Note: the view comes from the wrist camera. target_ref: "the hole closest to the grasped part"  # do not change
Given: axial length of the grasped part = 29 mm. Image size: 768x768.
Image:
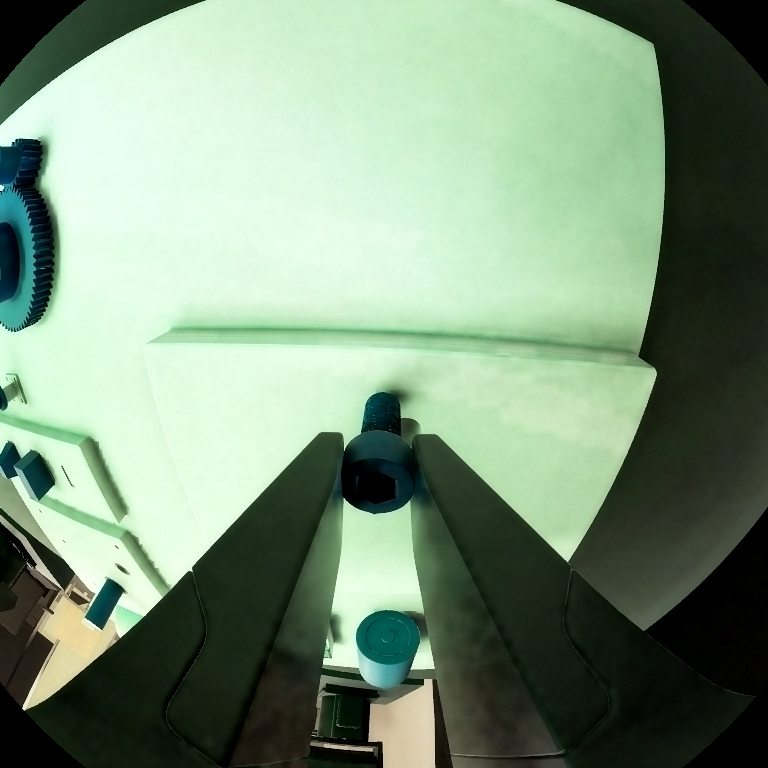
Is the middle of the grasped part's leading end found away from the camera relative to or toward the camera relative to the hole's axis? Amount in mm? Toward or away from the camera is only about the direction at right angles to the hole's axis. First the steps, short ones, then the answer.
Leading end at (382,406), hole at (405,433)
Gap along the axis ≈ 3.0 mm
Pushed straight in, it lands at (383,400)
Its miss has a component of 32.9 px toward the camera
Scale that way ≈ 3.42 px/mm
Offset = 32.9 / 3.42 = 9.6 mm
Final answer: 9.6 mm toward
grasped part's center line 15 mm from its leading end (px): (379,443)
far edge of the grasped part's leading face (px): (383,421)
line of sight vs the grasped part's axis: 29°
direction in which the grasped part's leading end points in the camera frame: [0.04, -0.43, 0.90]
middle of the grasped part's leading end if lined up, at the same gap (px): (405,439)
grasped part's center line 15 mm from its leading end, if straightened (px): (380,443)
